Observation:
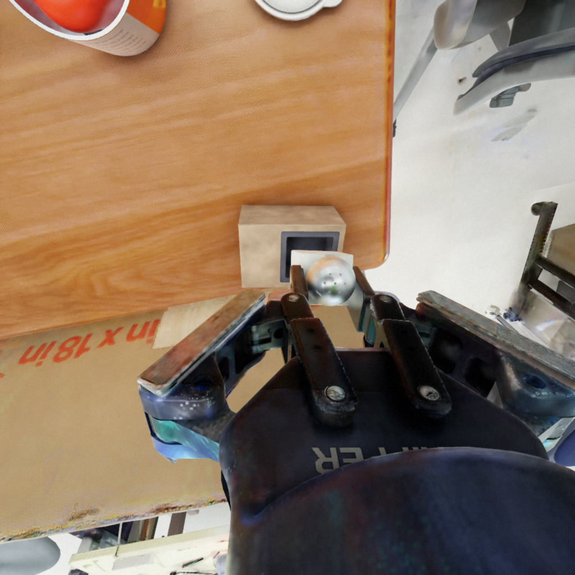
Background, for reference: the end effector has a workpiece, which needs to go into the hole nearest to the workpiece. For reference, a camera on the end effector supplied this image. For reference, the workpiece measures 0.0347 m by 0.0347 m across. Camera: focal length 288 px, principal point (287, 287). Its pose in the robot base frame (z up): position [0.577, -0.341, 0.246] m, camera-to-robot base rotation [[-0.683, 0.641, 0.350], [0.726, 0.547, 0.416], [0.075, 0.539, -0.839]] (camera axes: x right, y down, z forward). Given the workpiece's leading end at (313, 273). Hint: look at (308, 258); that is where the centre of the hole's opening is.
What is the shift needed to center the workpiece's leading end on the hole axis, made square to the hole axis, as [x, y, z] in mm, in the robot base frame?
[-3.3, -6.1, 0.0]
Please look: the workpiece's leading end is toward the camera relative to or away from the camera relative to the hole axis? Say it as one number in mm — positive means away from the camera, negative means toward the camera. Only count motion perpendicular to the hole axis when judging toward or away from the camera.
6.9
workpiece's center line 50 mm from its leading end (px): (324, 278)
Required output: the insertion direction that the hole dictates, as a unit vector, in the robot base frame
[0.00, 0.00, -1.00]
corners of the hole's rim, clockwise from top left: (286, 236), (333, 236), (328, 277), (285, 277)
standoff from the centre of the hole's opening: 13.3 mm
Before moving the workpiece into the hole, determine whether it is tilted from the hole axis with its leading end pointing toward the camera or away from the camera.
away
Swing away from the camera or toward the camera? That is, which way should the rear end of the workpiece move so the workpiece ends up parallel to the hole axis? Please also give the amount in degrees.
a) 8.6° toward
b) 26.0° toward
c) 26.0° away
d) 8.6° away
c
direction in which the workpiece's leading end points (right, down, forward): [-0.04, -0.10, 0.99]
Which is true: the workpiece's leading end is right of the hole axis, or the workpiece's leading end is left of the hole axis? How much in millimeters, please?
right, 0.1 mm
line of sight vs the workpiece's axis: 8.2°
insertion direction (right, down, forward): [-0.08, -0.54, 0.84]
